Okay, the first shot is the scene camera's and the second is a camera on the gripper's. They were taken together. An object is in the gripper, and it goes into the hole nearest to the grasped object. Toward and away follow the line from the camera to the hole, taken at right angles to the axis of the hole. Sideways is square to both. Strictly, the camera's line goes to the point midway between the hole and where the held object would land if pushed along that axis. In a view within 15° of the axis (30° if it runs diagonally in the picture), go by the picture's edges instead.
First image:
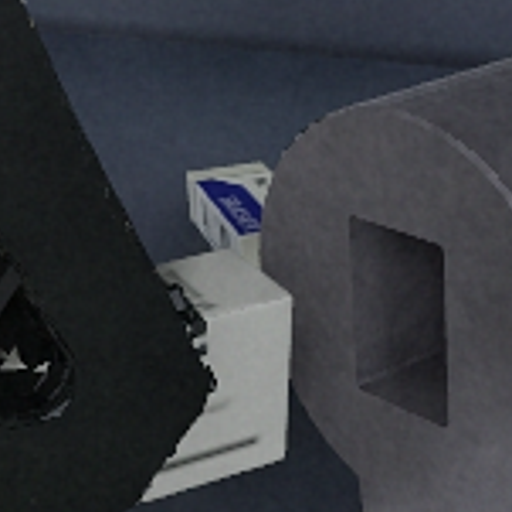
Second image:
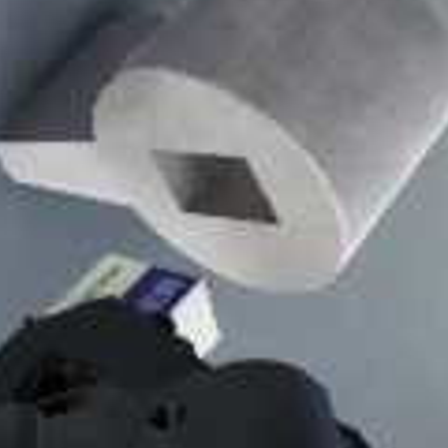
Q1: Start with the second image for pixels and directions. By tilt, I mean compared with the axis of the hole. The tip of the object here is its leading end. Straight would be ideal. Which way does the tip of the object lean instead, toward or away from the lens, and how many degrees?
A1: Away from the lens, 6°
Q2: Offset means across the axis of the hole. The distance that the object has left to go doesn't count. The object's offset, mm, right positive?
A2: 4 mm
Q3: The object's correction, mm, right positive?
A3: -4 mm
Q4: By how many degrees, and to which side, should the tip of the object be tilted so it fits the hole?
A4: 5° to the left
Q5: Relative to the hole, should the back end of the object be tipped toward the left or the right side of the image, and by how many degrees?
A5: Toward the right side, 5 degrees
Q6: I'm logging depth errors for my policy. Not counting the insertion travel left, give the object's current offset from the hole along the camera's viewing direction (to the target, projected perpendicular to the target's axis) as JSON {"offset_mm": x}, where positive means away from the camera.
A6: {"offset_mm": -2}
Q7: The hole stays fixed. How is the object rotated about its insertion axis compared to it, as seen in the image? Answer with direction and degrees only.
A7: clockwise 8 degrees
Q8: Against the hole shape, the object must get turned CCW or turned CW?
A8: CCW
